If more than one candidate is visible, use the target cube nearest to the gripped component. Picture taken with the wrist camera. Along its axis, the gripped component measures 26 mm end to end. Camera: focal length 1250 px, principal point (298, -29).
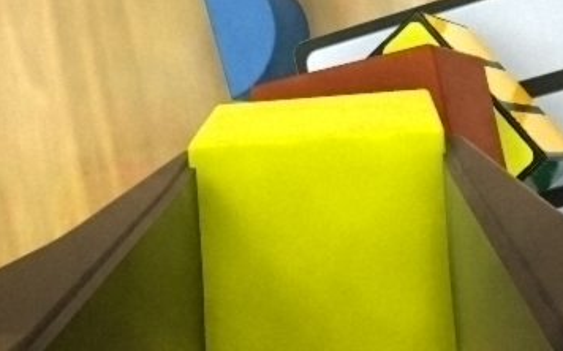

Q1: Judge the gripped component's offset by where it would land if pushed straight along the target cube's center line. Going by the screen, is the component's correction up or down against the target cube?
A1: The correction is up on the screen.
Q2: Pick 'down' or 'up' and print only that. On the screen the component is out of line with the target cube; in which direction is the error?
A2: down
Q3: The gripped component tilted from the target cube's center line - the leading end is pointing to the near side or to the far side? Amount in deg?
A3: Far side, 19 degrees
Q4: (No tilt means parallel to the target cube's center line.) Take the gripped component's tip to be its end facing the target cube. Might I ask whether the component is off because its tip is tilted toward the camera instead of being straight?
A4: No
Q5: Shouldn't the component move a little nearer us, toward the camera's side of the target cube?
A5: Yes
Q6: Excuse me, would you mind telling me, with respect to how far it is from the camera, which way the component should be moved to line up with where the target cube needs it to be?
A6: Nearer the camera
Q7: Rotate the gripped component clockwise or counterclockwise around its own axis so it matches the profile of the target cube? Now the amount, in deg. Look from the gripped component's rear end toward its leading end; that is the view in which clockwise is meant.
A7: Counterclockwise, 9 degrees
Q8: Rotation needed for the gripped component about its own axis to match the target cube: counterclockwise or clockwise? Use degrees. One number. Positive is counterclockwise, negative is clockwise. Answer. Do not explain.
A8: 9
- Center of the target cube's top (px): (355, 164)
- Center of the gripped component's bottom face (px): (330, 202)
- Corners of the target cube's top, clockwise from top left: (246, 86), (431, 40), (475, 250), (281, 285)
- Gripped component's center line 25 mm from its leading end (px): (325, 260)
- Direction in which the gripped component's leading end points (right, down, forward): [0.05, -0.05, 1.00]
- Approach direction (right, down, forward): [0.39, 0.13, 0.91]
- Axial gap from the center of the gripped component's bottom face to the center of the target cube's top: 7.2 mm
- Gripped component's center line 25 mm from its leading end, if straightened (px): (240, 211)
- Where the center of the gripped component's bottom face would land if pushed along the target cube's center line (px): (351, 199)
